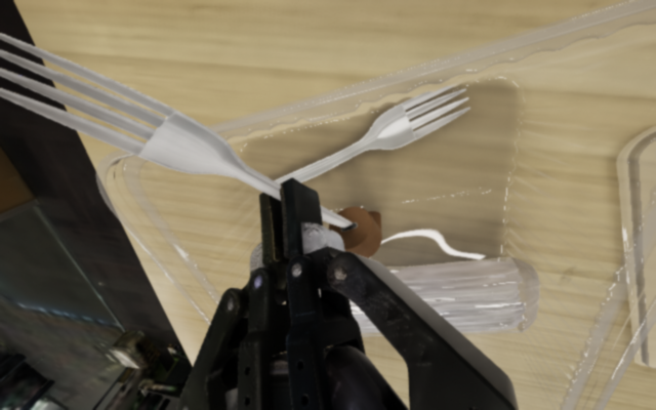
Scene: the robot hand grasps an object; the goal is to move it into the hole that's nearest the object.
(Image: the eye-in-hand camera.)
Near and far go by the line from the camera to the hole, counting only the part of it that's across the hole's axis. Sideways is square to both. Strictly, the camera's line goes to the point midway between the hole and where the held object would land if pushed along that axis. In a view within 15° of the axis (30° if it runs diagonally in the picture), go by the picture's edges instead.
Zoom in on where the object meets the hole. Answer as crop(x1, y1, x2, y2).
crop(300, 180, 410, 290)
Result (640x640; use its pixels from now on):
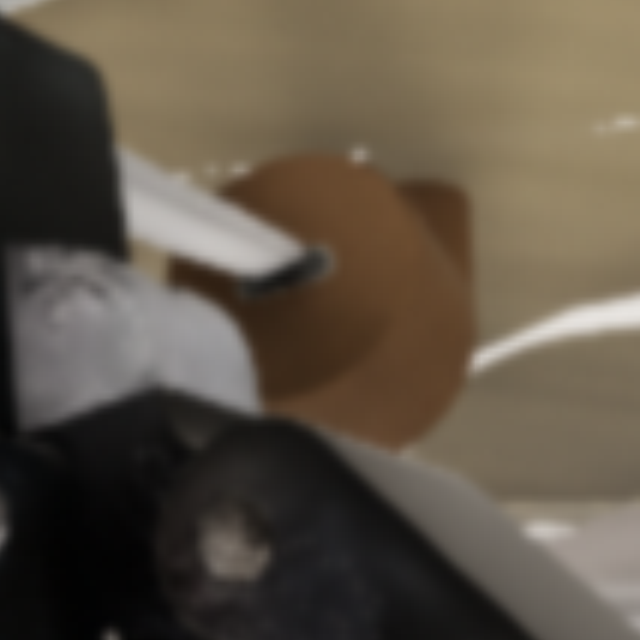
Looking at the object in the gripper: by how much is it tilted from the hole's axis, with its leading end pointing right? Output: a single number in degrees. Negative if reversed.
13
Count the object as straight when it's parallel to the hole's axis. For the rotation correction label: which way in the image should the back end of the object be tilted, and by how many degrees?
Right, 13°
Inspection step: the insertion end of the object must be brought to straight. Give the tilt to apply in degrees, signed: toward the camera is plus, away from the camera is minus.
4°
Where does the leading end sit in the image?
x=282, y=262
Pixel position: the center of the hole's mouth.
x=283, y=271
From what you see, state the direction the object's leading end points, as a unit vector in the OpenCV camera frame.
[0.59, 0.31, 0.74]
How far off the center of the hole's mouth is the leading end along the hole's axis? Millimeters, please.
1 mm
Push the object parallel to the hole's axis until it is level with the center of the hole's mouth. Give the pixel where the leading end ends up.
x=286, y=267
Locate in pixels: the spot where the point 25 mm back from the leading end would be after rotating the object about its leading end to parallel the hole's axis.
x=188, y=158
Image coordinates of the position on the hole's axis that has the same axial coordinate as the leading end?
x=279, y=266
